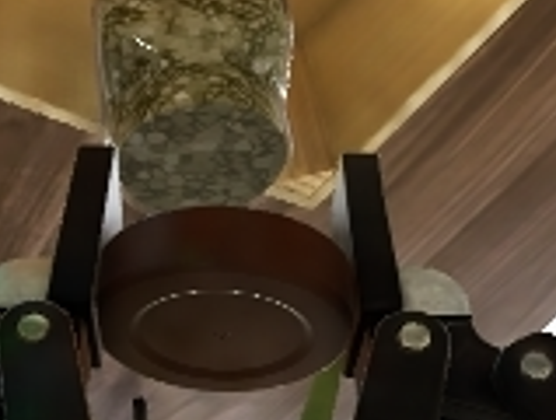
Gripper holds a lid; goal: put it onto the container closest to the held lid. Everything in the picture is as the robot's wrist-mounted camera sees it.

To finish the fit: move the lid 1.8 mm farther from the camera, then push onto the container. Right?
Not yet. Swing the lid's back end 10 degrees right, pivoting on its leading end. Then make that move, and push it straight on.
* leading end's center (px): (224, 281)
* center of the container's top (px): (203, 167)
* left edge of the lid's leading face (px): (98, 280)
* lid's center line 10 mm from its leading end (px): (221, 330)
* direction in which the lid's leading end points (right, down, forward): [0.03, -0.66, 0.75]
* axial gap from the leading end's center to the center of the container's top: 28.6 mm
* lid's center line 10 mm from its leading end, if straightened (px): (231, 329)
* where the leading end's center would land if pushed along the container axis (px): (206, 161)
